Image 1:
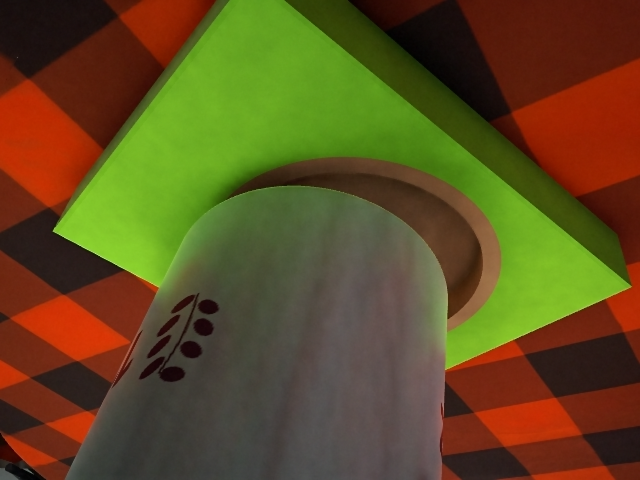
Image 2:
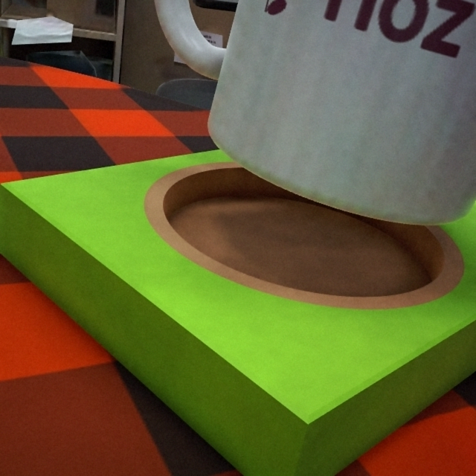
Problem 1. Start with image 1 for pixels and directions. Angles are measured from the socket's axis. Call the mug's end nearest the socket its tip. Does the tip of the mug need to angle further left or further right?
Further left

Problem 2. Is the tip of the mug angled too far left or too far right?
Too far right

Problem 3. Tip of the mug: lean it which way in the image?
Left

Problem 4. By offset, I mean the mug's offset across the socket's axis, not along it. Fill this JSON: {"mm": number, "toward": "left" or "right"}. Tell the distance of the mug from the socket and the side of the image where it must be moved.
{"mm": 12, "toward": "right"}

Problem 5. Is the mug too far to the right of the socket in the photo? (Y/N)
N

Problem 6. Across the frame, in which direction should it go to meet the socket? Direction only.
right

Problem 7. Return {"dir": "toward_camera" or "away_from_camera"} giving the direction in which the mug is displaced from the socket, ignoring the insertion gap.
{"dir": "toward_camera"}

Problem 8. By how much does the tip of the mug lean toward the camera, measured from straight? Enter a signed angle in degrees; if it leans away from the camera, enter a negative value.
-5.4°
